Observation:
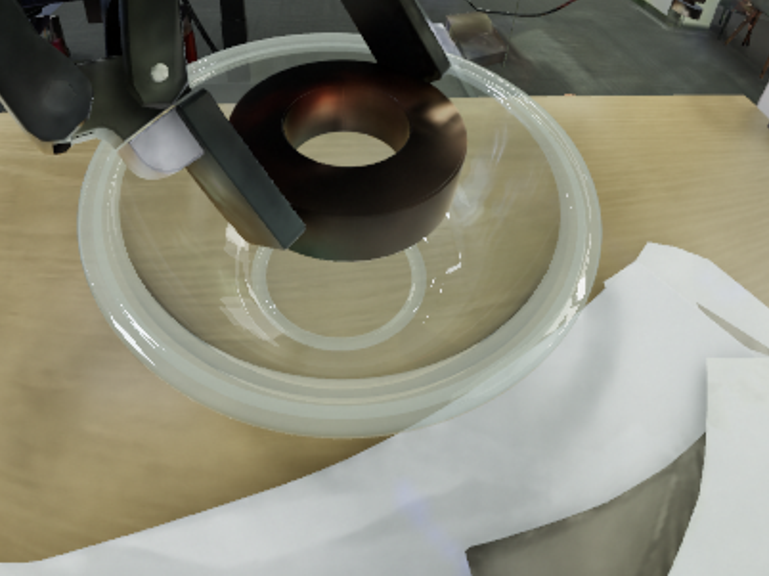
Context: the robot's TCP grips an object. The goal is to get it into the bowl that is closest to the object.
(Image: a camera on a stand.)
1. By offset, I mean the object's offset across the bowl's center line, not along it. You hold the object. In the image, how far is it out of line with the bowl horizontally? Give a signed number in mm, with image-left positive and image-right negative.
-1.6 mm
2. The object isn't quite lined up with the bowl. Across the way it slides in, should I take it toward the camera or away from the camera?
away
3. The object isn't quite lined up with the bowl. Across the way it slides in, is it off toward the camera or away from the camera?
toward
